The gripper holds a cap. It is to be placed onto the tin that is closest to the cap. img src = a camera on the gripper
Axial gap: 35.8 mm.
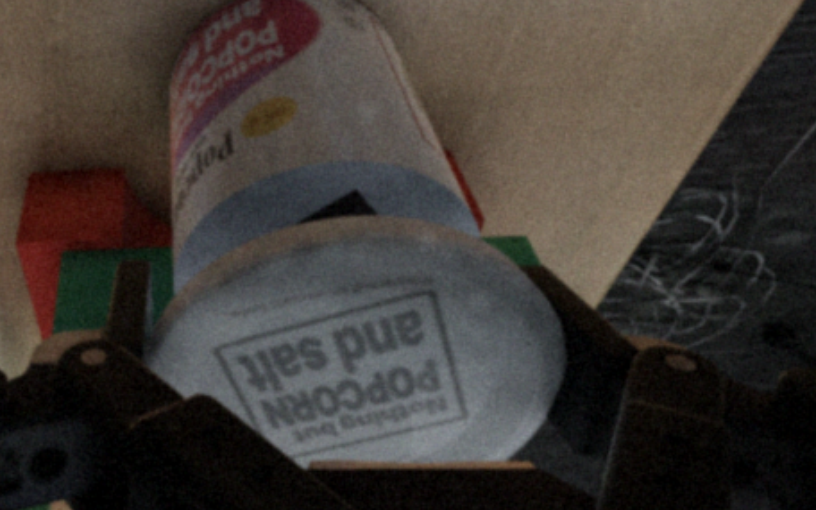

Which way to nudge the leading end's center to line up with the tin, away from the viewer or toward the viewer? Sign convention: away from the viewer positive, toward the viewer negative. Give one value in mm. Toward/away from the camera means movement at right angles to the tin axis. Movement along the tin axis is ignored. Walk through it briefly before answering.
Leading end at (342, 373), tin at (325, 281)
Gap along the axis ≈ 35.8 mm
Pushed straight on, it lands at (313, 246)
Its miss has a component of 37.1 px toward the viewer
Scale that way ≈ 2.88 px/mm
Offset = 37.1 / 2.88 = 12.9 mm
=> 12.9
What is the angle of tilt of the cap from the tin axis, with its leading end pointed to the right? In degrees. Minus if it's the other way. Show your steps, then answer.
Leading end at (342, 373)
10 mm back along its center line: (351, 414)
If it were straight, that would be at (352, 417)
The difference has a component of 0.2 px to the left
At about 5.44 px/mm, that's 0.2 / 5.44 = 0.0 mm
Its back end leans asin(0.0 / 10) = 0° that way
=> 0
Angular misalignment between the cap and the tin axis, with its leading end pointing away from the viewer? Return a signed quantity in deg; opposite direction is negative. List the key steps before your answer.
If it were straight, the cap would be seen about 55° from end-on
It's seen about 49° from end-on
Its back end leans 55 - 49 = 6° toward the viewer, so its leading end points away from the viewer
=> 6
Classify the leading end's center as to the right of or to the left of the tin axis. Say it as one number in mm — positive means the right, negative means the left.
-1.0
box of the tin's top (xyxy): [173, 160, 483, 372]
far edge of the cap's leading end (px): (368, 485)
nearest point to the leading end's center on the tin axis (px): (355, 407)
